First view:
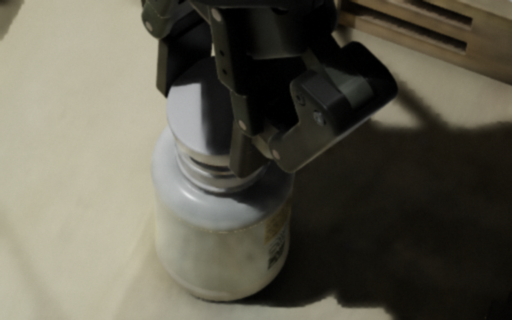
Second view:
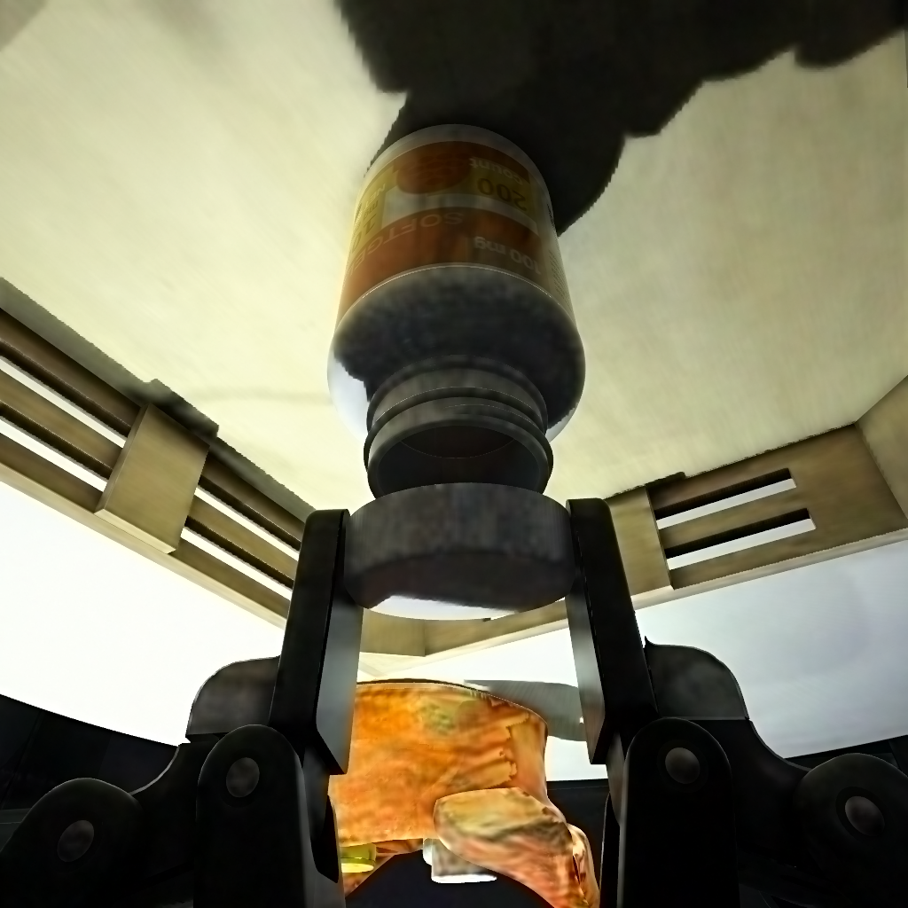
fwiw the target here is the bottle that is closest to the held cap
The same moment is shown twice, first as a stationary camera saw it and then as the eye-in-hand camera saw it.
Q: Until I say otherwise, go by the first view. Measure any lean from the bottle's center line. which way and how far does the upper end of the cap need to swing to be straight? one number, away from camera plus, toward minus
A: +8°

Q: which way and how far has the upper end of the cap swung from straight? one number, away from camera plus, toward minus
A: -8°

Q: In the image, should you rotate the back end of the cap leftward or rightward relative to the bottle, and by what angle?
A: Rightward, 9°

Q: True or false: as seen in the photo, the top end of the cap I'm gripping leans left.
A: True
